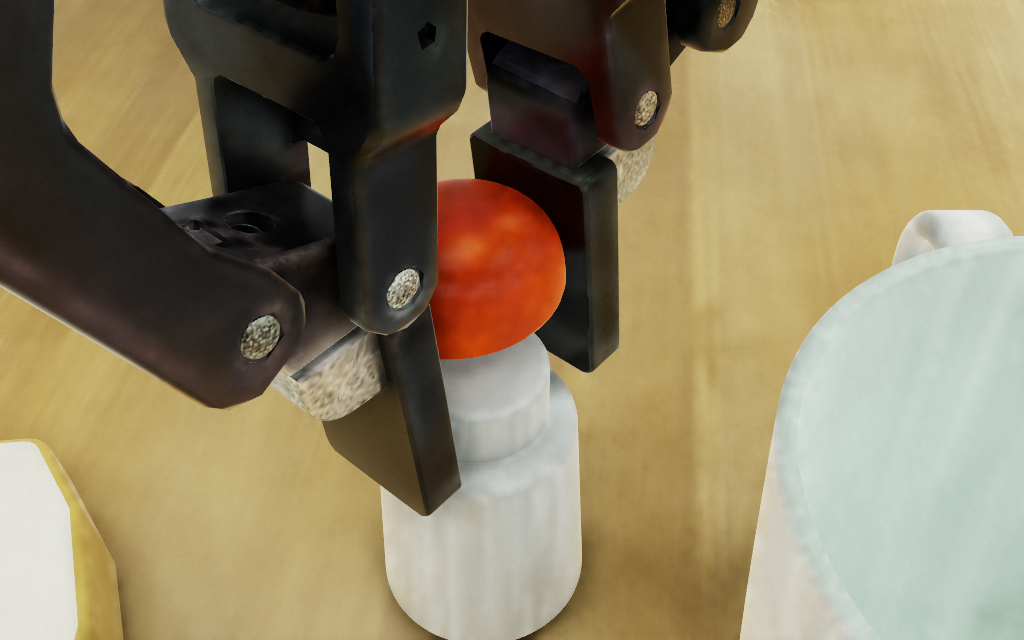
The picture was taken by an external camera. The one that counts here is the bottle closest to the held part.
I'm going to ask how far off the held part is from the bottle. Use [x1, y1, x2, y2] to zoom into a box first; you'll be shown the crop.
[340, 200, 630, 490]
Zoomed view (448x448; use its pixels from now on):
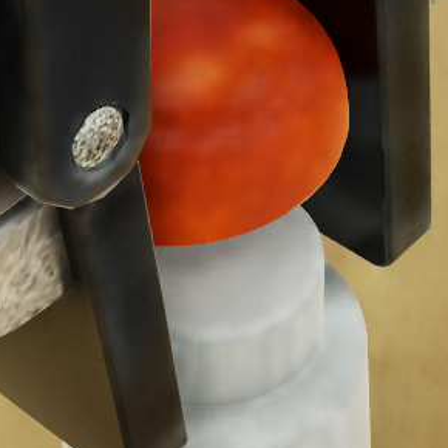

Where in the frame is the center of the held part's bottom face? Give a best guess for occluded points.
(185, 131)

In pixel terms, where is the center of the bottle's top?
(207, 249)

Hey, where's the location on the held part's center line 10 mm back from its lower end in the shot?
(173, 46)

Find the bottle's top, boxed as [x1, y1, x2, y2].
[89, 169, 324, 338]

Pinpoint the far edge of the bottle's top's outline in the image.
(202, 168)

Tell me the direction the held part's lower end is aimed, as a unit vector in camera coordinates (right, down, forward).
[0.07, 0.72, 0.69]

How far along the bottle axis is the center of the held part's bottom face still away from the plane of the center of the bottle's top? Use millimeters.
11.8 mm

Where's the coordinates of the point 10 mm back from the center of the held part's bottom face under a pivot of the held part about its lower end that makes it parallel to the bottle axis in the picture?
(180, 45)

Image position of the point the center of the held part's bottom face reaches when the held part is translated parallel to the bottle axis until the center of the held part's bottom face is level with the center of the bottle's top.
(190, 223)

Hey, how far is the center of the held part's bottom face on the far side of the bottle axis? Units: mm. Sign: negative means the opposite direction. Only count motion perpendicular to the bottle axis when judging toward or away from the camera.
3.6

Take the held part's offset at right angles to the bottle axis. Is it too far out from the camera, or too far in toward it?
Too far out from the camera, 3.6 mm.

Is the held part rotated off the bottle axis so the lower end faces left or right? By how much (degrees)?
right, 3 degrees

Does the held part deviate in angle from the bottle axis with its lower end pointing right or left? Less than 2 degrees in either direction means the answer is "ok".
right

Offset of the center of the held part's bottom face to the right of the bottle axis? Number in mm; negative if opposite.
-1.5

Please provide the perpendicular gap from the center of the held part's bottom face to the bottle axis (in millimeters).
3.9 mm
